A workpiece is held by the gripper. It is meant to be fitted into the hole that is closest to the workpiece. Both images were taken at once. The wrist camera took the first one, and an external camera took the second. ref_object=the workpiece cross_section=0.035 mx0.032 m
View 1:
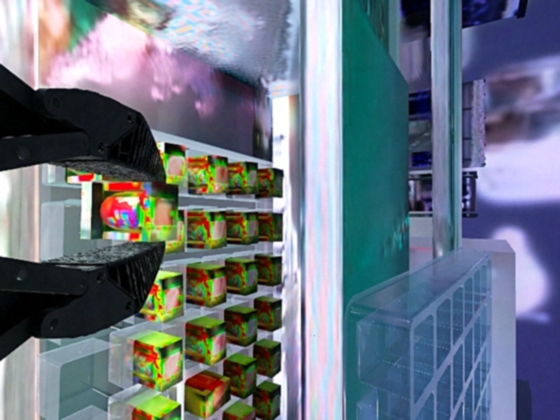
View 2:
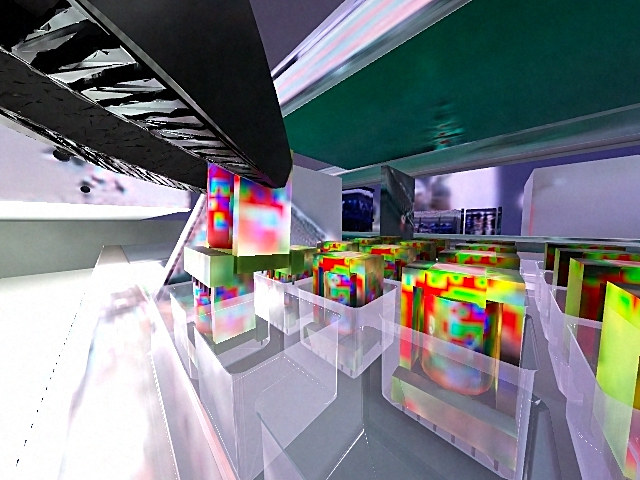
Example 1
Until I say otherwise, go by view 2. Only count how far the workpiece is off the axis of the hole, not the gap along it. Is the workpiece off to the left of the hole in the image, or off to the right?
It's off to the left.
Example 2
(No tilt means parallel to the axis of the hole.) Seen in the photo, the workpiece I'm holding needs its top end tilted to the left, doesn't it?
Yes
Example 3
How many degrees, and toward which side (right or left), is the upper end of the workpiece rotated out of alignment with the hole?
4° to the right
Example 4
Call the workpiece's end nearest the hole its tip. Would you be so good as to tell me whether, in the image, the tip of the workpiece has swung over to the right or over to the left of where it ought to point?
It has swung 4° over to the left.
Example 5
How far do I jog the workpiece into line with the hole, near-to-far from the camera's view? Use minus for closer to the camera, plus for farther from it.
-11 mm
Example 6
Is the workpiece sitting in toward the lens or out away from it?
out
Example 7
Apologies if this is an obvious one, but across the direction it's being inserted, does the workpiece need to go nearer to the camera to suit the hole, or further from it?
nearer
